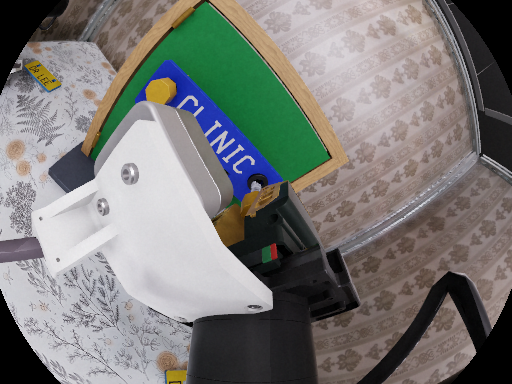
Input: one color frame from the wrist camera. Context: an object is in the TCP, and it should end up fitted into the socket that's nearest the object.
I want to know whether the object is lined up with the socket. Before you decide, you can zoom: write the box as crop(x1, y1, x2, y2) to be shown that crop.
crop(210, 130, 310, 230)
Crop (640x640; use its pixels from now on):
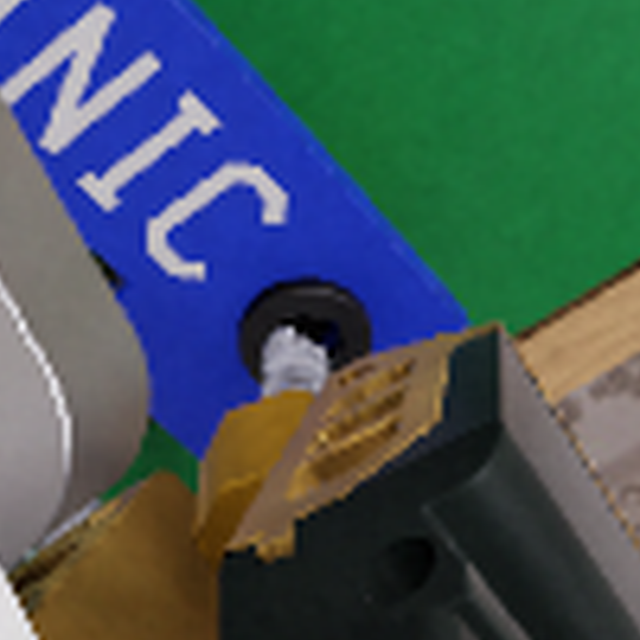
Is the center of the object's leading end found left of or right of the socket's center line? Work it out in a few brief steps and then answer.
Leading end at (294, 351), socket at (305, 345)
Gap along the axis ≈ 21.2 mm
Pushed straight in, it lands at (292, 278)
Its miss has a component of 11.2 px left
Scale that way ≈ 5.79 px/mm
Offset = 11.2 / 5.79 = 1.9 mm
Answer: left
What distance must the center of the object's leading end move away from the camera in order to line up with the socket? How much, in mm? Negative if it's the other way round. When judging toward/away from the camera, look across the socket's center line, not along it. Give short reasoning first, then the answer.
Leading end at (294, 351), socket at (305, 345)
Gap along the axis ≈ 21.2 mm
Pushed straight in, it lands at (292, 278)
Its miss has a component of 67.2 px closer to the camera
Scale that way ≈ 4.8 px/mm
Offset = 67.2 / 4.8 = 14.0 mm
Answer: 14.0
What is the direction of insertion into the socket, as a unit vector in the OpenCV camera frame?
[-0.01, -0.61, 0.79]
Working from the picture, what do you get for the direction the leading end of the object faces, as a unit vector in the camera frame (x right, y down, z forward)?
[-0.01, -0.57, 0.82]
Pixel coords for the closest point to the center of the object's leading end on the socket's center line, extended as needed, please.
(308, 421)
